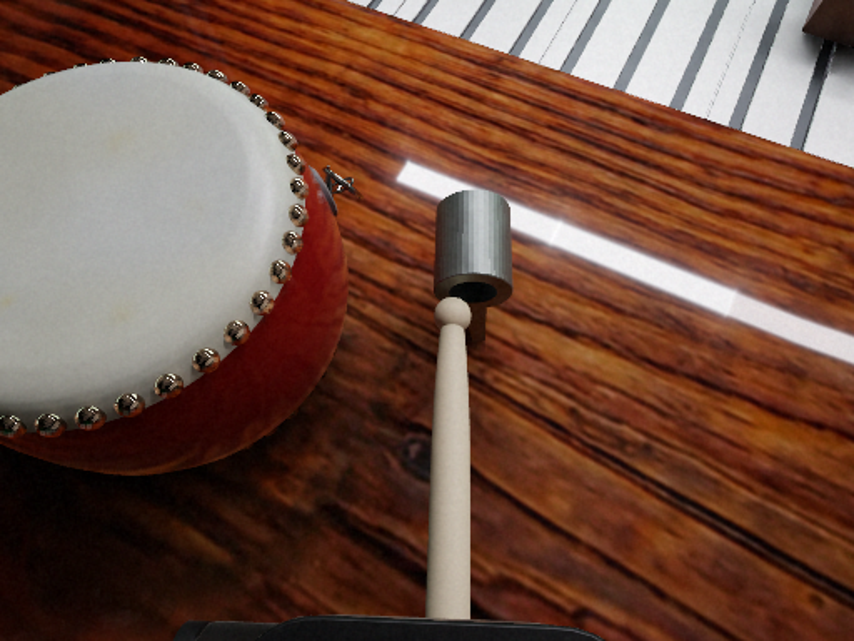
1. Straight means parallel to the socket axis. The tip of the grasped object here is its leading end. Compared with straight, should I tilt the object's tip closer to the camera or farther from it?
Closer to the camera.
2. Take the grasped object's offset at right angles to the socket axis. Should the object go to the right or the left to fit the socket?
It should go to the right.
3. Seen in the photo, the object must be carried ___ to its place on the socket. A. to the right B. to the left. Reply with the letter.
A
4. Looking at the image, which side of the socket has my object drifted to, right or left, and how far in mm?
Left, 9.0 mm
